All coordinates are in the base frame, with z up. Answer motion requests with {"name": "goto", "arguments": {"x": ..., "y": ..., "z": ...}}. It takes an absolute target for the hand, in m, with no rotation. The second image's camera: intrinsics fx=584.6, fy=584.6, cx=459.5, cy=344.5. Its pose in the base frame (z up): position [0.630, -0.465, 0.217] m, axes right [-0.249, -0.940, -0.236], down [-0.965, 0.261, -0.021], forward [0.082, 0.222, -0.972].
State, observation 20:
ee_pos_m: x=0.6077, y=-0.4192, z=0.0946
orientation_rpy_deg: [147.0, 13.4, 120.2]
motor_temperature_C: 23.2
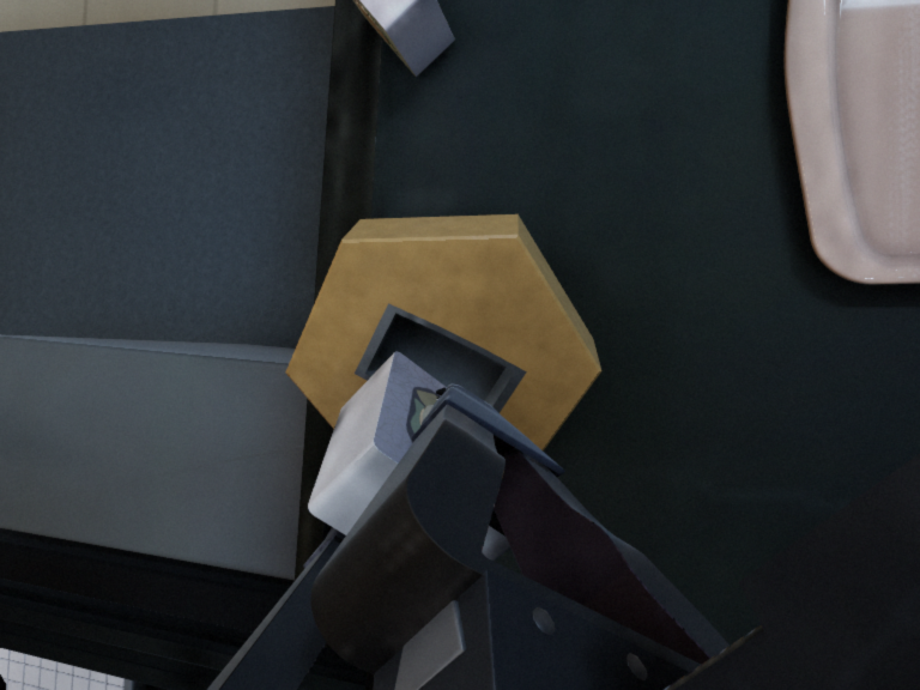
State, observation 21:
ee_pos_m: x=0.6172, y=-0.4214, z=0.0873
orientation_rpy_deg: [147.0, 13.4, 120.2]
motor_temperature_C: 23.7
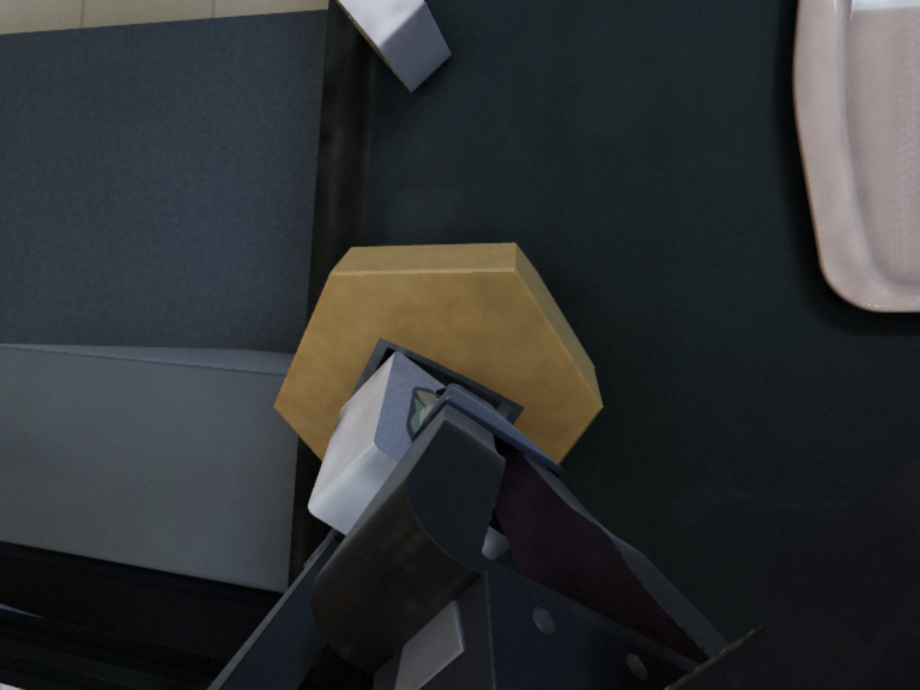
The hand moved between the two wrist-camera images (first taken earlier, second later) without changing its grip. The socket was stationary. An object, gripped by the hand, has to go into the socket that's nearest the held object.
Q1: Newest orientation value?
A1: [147.0, 13.4, 120.2]
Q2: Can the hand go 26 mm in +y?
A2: {"name": "goto", "arguments": {"x": 0.6172, "y": -0.3954, "z": 0.0873}}
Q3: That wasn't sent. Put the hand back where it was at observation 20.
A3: {"name": "goto", "arguments": {"x": 0.6077, "y": -0.4192, "z": 0.0946}}
